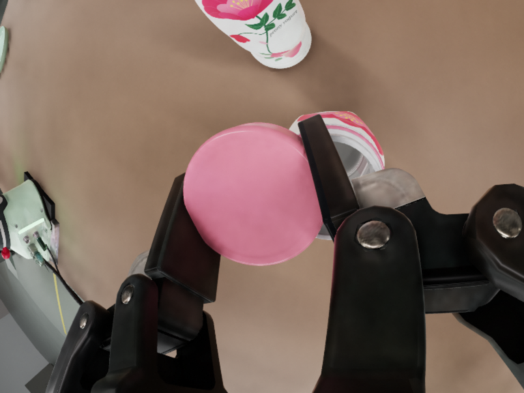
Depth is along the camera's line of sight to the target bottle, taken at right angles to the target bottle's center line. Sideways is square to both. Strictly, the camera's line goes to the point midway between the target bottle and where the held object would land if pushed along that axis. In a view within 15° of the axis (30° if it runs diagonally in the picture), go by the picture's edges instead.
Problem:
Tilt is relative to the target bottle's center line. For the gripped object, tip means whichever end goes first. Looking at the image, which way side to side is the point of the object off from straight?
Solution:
Left
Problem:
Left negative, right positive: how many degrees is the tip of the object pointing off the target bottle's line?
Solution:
-5°
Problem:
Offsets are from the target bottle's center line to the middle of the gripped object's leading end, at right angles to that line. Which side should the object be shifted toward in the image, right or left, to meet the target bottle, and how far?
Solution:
Right, 19.2 mm
